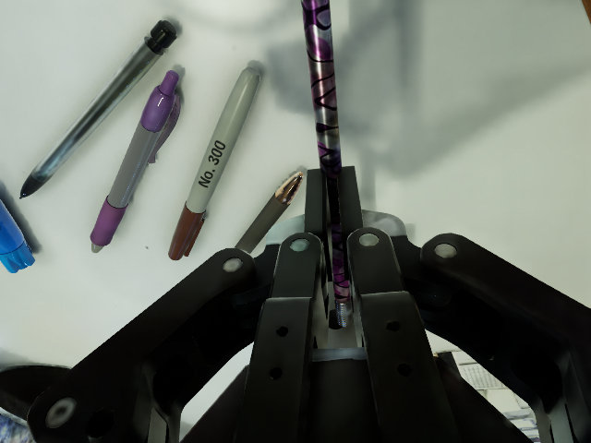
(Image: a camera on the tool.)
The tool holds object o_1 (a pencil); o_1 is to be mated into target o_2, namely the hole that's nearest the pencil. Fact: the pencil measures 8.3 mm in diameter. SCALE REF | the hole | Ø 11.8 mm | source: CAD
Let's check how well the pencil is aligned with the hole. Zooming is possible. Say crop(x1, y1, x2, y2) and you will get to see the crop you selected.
crop(300, 270, 400, 370)
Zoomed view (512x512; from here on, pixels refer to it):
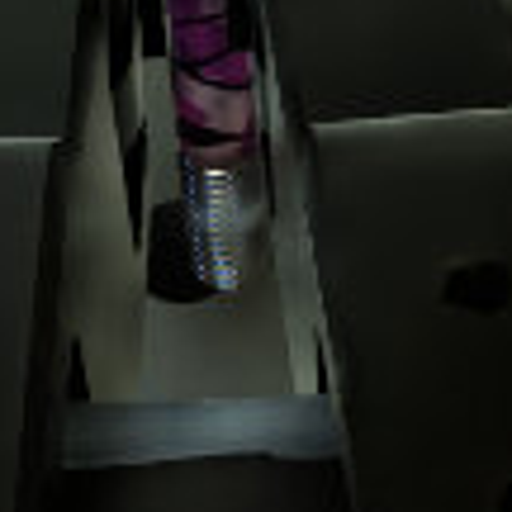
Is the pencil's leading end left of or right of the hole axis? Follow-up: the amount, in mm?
Right, 4.7 mm
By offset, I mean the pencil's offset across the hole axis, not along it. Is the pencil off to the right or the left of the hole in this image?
The right
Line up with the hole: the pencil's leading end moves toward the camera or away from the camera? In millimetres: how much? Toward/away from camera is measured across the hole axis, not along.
Away, 2.0 mm
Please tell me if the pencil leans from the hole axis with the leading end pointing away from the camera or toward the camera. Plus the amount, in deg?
Toward, 5 degrees
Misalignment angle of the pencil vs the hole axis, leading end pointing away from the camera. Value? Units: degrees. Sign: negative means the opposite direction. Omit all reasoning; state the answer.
-5
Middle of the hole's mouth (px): (182, 250)
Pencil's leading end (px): (231, 261)
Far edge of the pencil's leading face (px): (227, 227)
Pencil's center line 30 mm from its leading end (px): (212, 53)
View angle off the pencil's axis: 37 degrees
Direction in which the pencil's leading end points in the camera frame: [0.14, 0.78, 0.61]
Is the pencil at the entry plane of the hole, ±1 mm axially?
Yes
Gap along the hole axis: 0.4 mm
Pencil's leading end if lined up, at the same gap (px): (182, 248)
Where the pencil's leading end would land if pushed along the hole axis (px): (232, 263)
